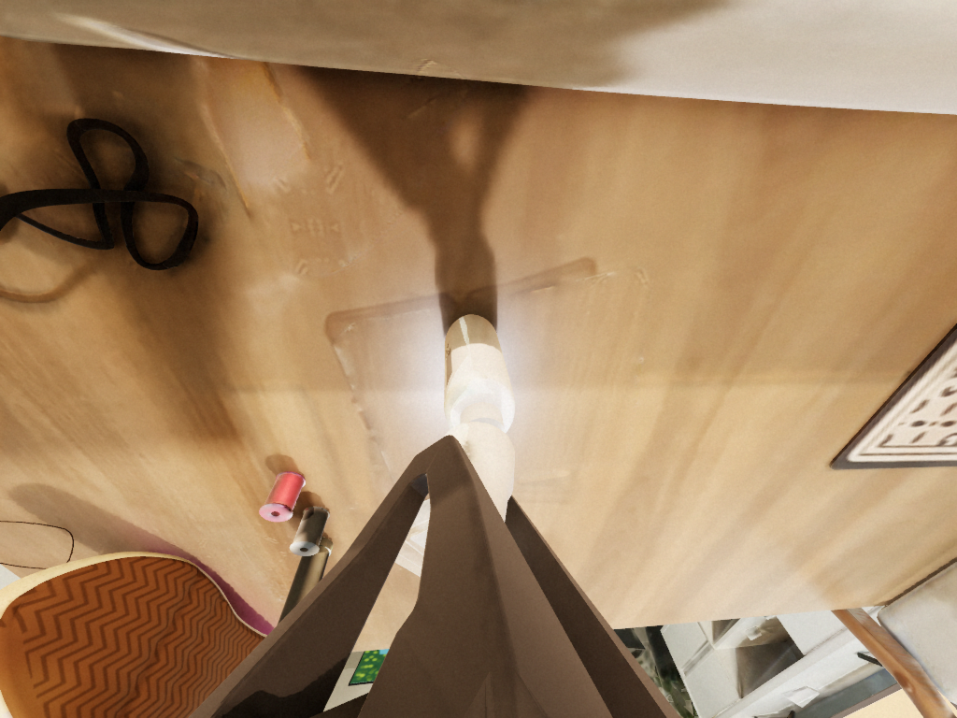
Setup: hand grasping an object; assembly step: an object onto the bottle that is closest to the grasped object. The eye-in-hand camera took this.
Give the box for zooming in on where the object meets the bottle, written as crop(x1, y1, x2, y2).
crop(430, 390, 530, 490)
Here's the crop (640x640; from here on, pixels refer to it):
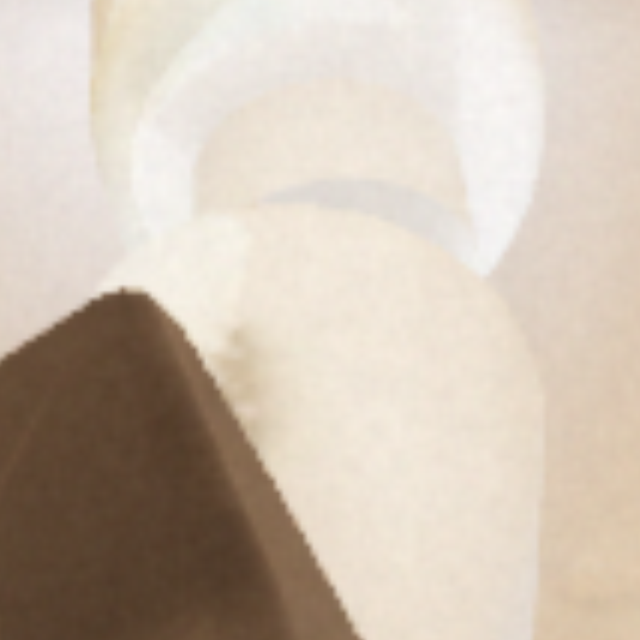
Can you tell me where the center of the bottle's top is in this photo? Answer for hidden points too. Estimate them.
(339, 285)
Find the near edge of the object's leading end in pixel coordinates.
(286, 197)
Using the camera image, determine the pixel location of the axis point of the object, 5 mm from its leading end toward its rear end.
(296, 460)
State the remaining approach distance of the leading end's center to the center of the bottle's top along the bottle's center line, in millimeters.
8.7 mm
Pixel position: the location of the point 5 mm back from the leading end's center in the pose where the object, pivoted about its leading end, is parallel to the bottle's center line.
(314, 465)
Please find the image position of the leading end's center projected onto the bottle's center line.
(355, 408)
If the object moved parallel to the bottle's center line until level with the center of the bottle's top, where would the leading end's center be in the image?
(293, 262)
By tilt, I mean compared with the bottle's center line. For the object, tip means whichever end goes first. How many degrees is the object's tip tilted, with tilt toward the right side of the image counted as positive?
10°
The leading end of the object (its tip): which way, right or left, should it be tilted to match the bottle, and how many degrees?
Left, 10°
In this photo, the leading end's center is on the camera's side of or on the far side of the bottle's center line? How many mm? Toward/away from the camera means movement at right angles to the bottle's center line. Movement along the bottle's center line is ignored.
camera's side, 2.1 mm
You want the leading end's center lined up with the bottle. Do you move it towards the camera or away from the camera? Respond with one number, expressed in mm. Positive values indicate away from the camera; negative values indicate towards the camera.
2.1
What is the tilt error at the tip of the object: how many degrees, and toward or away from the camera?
5° away from the camera
